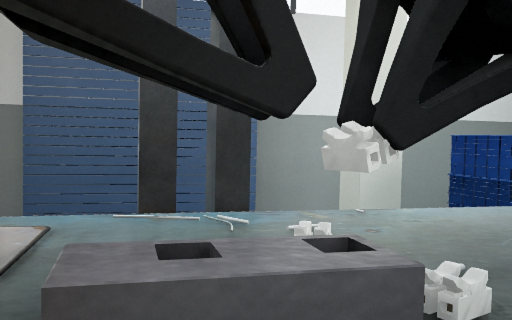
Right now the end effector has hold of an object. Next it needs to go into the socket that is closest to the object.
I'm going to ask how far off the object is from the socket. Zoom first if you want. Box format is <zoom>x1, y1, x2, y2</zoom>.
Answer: <zoom>270, 40, 490, 260</zoom>
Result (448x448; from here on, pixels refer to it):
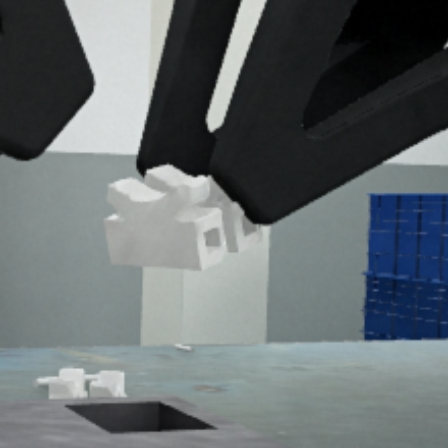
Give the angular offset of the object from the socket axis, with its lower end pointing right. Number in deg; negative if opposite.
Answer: +11
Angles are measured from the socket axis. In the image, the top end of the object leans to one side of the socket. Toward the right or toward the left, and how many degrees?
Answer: Toward the left, 11°
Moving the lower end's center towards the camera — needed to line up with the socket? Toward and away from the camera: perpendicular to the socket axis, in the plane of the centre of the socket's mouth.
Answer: Yes
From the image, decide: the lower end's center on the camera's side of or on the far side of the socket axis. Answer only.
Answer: Far side
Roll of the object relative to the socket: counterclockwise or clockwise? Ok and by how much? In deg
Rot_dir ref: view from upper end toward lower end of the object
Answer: Counterclockwise, 24°
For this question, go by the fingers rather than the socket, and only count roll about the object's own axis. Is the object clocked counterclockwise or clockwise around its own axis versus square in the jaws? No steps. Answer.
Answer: Counterclockwise
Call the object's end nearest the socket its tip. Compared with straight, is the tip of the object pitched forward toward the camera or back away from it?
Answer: The tip is pitched back away from the camera.
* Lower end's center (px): (186, 253)
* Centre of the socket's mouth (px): (137, 416)
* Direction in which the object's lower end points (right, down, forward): [0.20, 0.96, 0.20]
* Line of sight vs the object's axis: 76°
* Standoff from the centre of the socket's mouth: 27.1 mm
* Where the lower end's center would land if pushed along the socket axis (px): (181, 413)
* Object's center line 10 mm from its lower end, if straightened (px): (188, 194)
